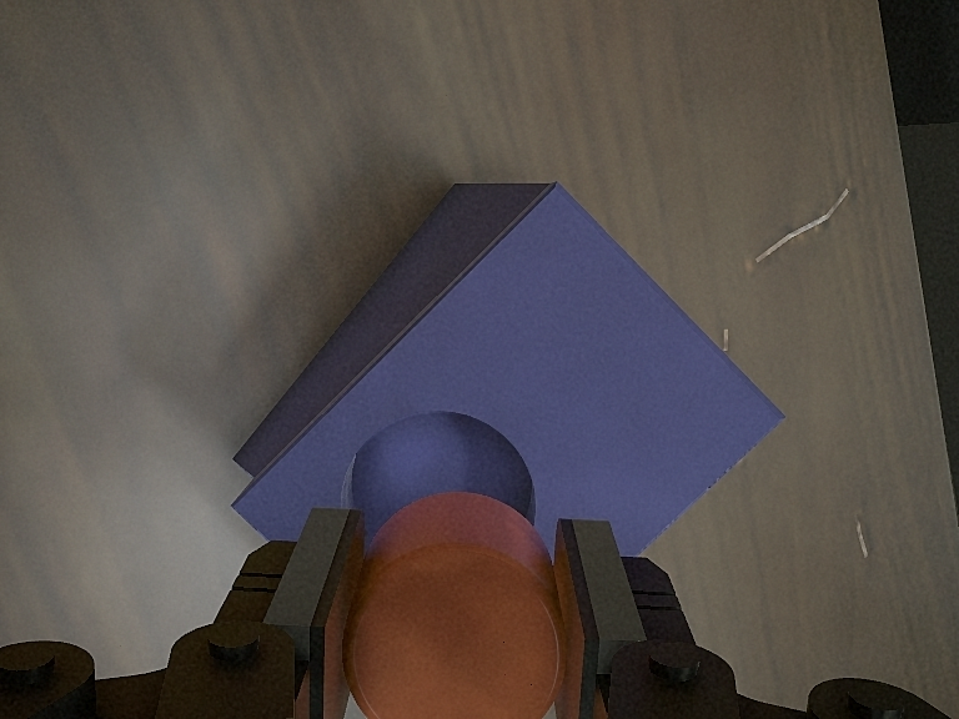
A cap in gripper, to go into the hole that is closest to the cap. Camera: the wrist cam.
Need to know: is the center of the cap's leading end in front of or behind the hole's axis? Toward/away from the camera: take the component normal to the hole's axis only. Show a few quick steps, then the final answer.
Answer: Leading end at (457, 586), hole at (438, 506)
Gap along the axis ≈ 31.0 mm
Pushed straight in, it lands at (462, 524)
Its miss has a component of 14.8 px away from the viewer
Scale that way ≈ 5.81 px/mm
Offset = 14.8 / 5.81 = 2.5 mm
Final answer: behind
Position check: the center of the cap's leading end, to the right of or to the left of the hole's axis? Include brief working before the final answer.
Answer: Leading end at (457, 586), hole at (438, 506)
Gap along the axis ≈ 31.0 mm
Pushed straight in, it lands at (462, 524)
Its miss has a component of 26.1 px to the right
Scale that way ≈ 5.98 px/mm
Offset = 26.1 / 5.98 = 4.4 mm
Final answer: right
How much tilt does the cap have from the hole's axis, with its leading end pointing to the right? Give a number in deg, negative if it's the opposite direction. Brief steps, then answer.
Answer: Leading end at (457, 586)
20 mm back along its center line: (455, 641)
If it were straight, that would be at (453, 640)
The difference has a component of 1.7 px to the right
At about 8.12 px/mm, that's 1.7 / 8.12 = 0.2 mm
Its rear end leans asin(0.2 / 20) = 1° that way, so its leading end points to the left
Final answer: -1
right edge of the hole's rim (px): (535, 518)
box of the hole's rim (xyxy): [340, 410, 535, 600]
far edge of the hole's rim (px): (427, 600)
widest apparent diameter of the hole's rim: 195 px
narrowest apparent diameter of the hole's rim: 189 px
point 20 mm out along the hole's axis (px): (432, 542)
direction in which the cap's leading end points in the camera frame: [0.00, -0.15, 0.99]
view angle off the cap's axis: 20°
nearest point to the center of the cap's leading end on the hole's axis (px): (428, 565)
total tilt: 1°
